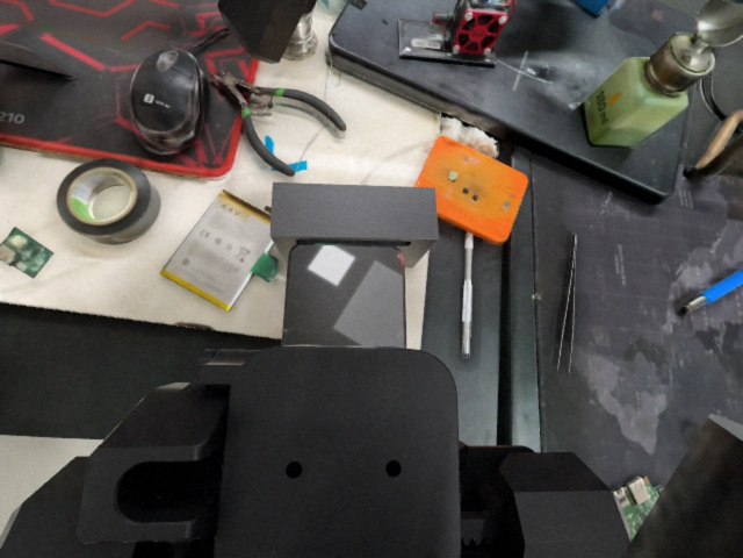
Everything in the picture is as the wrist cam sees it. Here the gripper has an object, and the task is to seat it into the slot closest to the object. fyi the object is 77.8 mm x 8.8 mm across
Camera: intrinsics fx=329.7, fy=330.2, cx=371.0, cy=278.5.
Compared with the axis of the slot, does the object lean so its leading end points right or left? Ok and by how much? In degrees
Right, 2°
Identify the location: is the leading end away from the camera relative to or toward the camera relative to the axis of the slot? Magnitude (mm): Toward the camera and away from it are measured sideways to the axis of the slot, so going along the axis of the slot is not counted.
Unclear from this view: probably between 10 mm toward and 1 mm away. A closer look or another angle would help.
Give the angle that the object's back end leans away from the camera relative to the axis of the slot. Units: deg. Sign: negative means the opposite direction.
-2
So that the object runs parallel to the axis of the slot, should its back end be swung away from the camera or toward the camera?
Away
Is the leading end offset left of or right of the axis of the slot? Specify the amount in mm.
Left, 5 mm
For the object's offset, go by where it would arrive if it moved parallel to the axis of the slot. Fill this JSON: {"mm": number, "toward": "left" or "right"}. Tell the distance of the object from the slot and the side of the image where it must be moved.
{"mm": 5, "toward": "right"}
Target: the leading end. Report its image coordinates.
[347, 245]
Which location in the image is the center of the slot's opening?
[354, 242]
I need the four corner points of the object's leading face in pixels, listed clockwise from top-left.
[295, 241], [397, 245], [396, 249], [297, 245]
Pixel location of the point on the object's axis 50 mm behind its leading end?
[345, 318]
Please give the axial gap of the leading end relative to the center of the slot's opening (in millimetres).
3 mm
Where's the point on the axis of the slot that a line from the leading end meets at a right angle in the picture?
[354, 247]
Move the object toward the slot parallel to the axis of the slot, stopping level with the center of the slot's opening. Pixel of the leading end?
[347, 241]
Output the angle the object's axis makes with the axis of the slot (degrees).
3°
